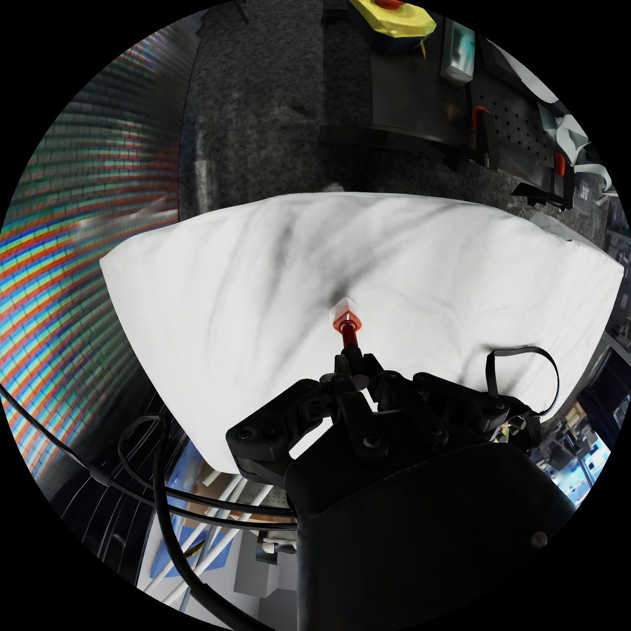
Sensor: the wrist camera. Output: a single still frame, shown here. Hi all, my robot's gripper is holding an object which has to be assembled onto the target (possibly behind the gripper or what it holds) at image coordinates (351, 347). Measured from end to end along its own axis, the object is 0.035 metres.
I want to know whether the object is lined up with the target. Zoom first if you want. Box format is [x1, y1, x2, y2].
[300, 300, 400, 400]
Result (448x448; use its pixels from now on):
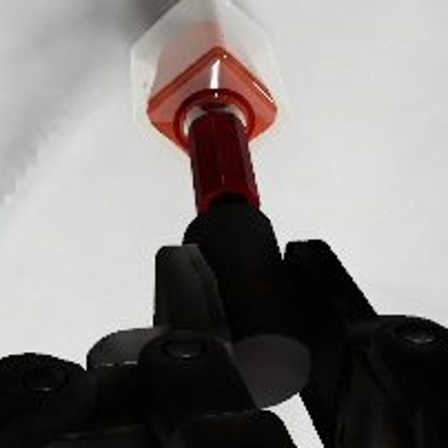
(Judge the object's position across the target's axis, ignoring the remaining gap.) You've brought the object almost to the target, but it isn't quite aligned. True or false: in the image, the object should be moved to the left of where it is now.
False
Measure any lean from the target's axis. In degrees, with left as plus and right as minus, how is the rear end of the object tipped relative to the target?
-3°
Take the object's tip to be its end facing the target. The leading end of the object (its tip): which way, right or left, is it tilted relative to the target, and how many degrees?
Left, 3°
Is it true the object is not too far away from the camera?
Yes
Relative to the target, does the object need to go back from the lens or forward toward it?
Back from the lens, 5.3 mm.
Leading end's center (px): (228, 239)
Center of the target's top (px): (228, 211)
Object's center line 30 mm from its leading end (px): (256, 354)
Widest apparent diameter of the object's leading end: 93 px
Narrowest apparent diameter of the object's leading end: 72 px
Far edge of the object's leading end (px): (233, 275)
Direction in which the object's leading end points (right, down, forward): [-0.02, -0.46, 0.89]
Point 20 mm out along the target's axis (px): (239, 278)
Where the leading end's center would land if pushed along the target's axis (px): (220, 190)
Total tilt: 4°
